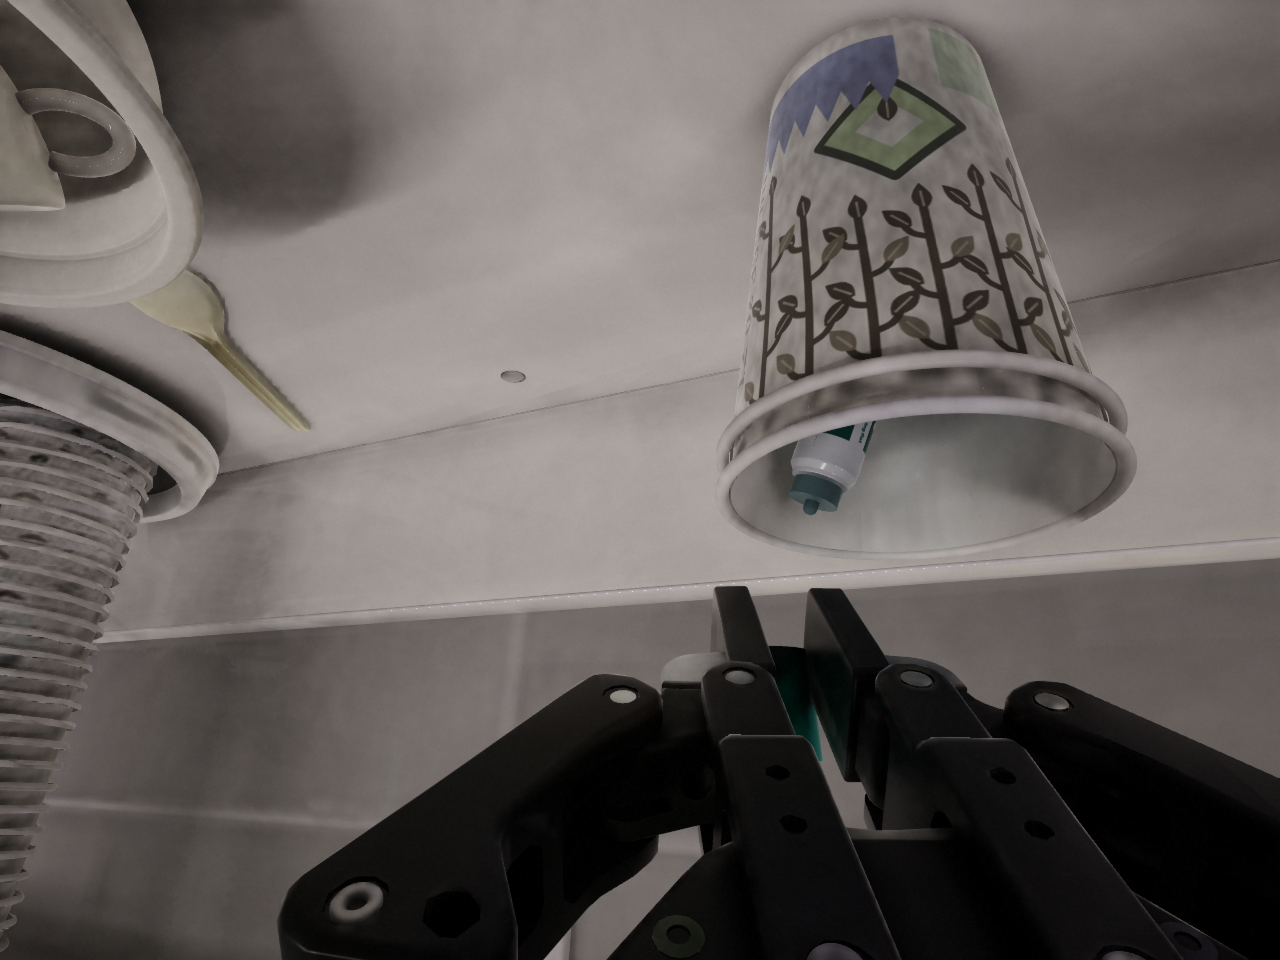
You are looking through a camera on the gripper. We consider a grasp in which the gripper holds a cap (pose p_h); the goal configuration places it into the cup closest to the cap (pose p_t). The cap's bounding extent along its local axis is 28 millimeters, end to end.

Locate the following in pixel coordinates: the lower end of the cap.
(773, 650)
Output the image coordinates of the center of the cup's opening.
(909, 501)
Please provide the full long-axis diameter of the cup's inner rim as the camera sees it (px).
392
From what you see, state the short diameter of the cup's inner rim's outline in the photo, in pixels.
141
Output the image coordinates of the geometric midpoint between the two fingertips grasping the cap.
(774, 631)
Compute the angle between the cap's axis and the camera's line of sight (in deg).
82.9
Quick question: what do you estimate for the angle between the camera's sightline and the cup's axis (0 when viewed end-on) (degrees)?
68.3
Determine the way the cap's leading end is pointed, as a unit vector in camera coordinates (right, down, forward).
[0.03, -0.94, 0.33]
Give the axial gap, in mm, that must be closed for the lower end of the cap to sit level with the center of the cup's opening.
35 mm
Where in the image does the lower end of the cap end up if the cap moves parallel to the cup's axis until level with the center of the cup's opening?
(771, 501)
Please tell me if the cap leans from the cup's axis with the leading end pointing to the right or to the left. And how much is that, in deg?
0.3° left
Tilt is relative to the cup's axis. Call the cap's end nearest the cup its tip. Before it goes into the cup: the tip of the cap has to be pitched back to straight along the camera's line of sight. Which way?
Away from the lens
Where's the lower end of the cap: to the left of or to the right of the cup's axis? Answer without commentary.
Left
